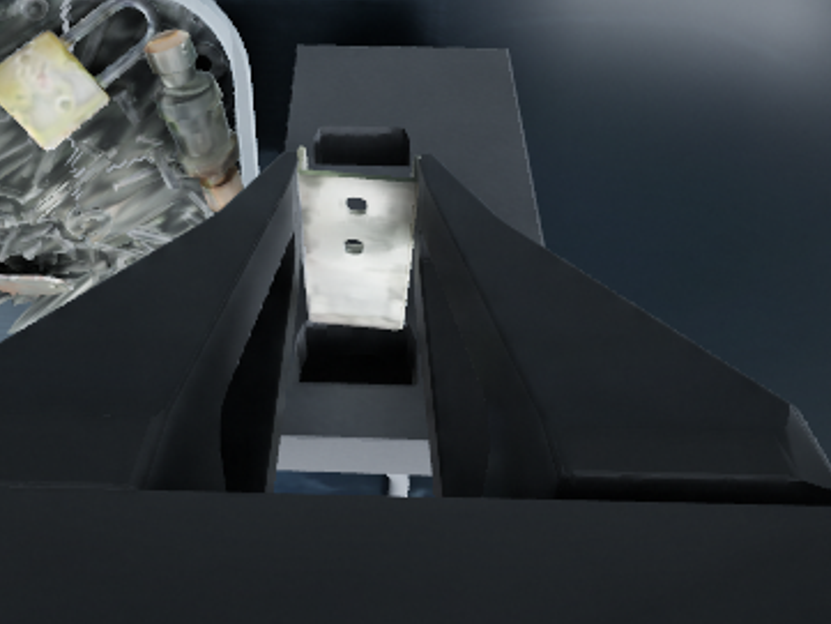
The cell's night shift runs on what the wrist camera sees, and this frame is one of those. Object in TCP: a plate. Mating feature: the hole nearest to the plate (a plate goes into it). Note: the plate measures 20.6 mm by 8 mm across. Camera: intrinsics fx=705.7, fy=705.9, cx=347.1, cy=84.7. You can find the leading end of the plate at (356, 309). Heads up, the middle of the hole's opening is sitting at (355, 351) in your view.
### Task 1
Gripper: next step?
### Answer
Turn the plate 4° anticlockwise, as seen from its rear end. Move the plate 0.0083 m toward the viewer. Then slide it straight in.
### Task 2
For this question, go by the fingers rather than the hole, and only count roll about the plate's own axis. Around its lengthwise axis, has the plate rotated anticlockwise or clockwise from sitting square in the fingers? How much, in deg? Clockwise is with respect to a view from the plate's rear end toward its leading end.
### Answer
4° clockwise
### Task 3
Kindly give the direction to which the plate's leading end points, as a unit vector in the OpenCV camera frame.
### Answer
[0.00, 0.68, 0.73]
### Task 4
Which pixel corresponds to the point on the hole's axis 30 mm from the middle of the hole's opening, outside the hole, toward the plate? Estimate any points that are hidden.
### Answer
(355, 281)
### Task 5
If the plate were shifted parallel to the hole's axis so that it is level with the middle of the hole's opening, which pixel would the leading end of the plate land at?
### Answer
(356, 315)
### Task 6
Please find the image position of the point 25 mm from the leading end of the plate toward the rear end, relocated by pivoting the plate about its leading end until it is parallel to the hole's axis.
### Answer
(357, 248)
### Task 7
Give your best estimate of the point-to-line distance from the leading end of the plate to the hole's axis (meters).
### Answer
0.0083
